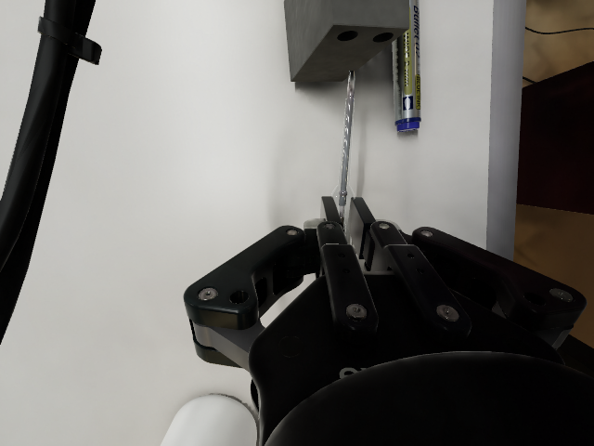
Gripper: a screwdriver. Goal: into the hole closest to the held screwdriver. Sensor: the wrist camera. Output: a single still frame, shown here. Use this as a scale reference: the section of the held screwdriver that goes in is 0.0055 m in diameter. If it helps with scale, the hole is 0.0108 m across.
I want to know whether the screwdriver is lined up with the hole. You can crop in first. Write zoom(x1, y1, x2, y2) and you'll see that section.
zoom(300, 0, 460, 160)
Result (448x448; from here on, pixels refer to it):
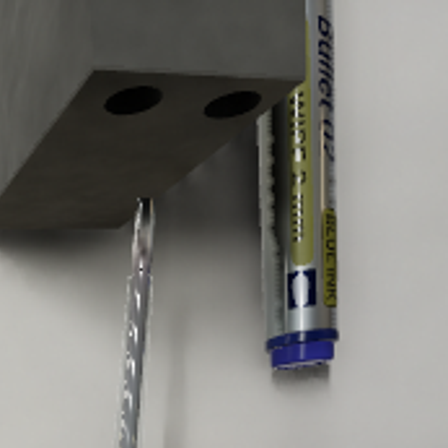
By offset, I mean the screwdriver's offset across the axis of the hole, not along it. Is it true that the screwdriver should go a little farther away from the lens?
No
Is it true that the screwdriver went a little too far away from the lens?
Yes
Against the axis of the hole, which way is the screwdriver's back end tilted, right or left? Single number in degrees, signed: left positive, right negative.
8
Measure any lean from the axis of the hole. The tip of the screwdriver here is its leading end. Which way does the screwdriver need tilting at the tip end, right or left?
Left
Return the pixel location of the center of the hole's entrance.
[133, 101]
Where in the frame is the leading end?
[146, 198]
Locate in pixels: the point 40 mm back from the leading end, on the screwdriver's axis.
[130, 415]
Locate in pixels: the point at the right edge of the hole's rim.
[162, 95]
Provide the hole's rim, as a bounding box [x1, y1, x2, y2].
[104, 86, 162, 115]
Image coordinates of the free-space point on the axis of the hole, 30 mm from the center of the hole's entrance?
[142, 273]
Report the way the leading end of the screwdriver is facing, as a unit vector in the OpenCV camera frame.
[0.03, -0.96, -0.27]
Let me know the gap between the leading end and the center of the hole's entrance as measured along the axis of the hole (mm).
16 mm
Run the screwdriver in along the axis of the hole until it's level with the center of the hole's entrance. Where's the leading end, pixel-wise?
[142, 104]
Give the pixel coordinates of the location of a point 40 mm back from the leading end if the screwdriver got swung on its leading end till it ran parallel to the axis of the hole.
[157, 413]
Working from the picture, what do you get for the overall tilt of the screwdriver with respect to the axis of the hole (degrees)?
9 degrees
